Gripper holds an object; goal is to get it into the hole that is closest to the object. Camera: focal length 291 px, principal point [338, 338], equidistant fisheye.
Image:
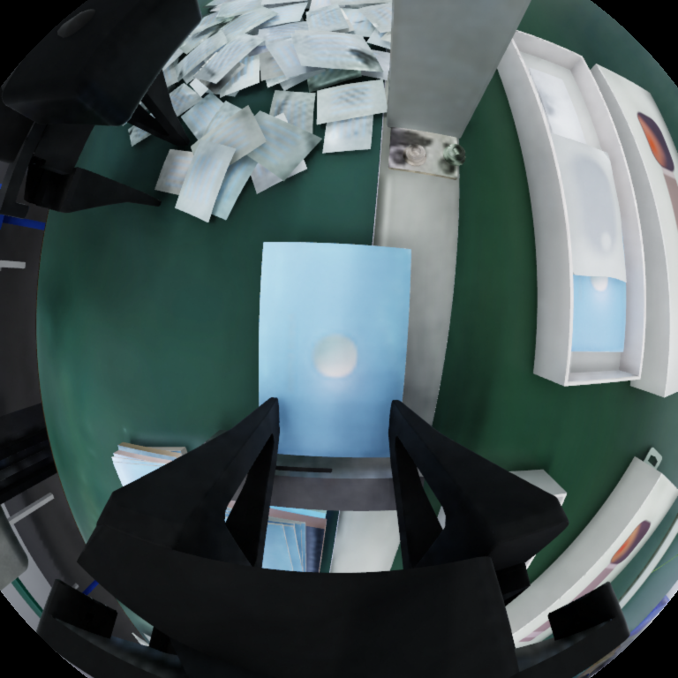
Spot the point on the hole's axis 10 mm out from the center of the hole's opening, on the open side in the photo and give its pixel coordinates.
[262, 447]
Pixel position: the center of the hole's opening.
[265, 466]
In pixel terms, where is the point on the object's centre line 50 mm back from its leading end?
[333, 337]
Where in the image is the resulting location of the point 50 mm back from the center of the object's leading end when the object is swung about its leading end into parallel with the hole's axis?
[322, 337]
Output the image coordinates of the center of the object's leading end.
[328, 456]
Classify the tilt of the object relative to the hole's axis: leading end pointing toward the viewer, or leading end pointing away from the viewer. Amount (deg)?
Away, 1 deg
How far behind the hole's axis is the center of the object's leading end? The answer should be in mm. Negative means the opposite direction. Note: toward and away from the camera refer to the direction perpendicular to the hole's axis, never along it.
-7.2
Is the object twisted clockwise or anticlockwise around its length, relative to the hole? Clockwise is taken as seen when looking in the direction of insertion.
Anticlockwise
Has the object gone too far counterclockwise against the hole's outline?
Yes
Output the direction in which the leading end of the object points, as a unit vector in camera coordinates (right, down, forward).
[-0.05, 0.99, 0.10]
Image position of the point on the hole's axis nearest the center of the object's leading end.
[263, 453]
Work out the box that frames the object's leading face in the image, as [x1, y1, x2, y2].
[260, 451, 395, 457]
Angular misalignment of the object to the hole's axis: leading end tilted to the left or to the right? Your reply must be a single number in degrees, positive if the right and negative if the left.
-5
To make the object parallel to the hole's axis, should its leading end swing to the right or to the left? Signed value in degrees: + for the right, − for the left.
+5
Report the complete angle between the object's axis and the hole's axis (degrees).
5 deg
